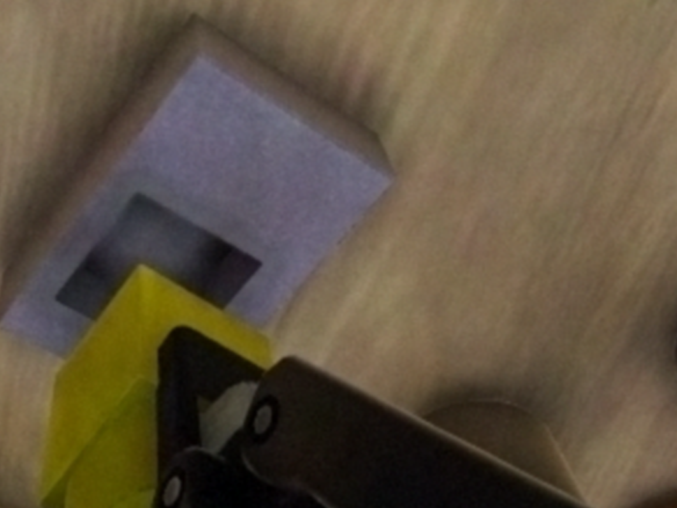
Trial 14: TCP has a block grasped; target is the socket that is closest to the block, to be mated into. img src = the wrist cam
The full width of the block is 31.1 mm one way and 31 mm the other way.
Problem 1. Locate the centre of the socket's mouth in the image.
(157, 281)
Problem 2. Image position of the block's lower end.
(161, 359)
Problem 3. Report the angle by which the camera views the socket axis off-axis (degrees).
36
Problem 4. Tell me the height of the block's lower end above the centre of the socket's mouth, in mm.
21.8
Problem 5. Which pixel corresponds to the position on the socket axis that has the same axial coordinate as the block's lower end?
(160, 345)
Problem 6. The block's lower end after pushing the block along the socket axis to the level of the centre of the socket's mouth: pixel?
(159, 294)
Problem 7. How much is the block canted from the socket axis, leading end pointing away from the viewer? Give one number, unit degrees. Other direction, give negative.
7
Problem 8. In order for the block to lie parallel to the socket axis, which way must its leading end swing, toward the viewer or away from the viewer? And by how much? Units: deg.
7° toward
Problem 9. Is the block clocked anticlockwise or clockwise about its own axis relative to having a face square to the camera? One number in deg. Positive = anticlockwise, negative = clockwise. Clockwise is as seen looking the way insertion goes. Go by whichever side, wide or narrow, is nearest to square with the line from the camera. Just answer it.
-36
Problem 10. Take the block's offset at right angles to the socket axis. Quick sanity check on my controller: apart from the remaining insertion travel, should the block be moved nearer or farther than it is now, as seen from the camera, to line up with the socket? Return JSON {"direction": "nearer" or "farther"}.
{"direction": "nearer"}
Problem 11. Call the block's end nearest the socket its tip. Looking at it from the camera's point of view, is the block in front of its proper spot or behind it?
behind
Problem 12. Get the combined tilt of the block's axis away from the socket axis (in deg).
7
